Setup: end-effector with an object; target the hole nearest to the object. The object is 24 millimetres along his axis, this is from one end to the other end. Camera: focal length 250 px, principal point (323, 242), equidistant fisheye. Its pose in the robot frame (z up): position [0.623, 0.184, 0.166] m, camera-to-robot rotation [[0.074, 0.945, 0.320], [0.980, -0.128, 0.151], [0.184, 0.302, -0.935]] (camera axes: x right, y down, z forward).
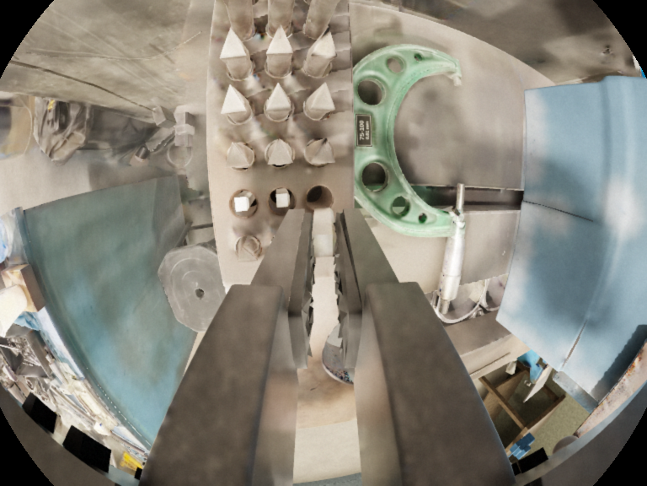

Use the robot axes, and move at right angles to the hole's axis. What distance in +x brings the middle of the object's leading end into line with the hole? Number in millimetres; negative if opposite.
-1.5

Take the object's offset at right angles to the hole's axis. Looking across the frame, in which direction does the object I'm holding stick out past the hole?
To the left.

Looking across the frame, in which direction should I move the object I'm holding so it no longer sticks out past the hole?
To the right.

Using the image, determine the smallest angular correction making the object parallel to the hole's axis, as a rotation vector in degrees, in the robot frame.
[-11, -6, 0]

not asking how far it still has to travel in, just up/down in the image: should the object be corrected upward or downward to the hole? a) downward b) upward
b

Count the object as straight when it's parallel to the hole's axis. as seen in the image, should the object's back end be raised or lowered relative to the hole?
it should be raised.

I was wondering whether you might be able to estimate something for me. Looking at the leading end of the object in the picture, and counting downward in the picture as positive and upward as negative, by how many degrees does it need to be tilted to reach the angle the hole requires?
+6°

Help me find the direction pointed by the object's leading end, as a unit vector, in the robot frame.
[-0.10, 0.19, -0.98]

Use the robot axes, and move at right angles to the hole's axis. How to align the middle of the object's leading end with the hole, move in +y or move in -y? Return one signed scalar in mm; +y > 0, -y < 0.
3.7
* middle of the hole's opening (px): (319, 198)
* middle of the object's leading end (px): (323, 216)
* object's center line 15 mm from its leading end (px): (324, 232)
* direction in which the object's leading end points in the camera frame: [0.00, -0.41, 0.91]

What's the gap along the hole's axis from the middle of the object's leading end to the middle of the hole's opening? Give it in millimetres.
Can't tell exactly when looking along the axis: roughly 19 to 31 mm. A side view would settle it.
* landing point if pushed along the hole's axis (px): (311, 202)
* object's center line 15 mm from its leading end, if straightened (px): (333, 226)
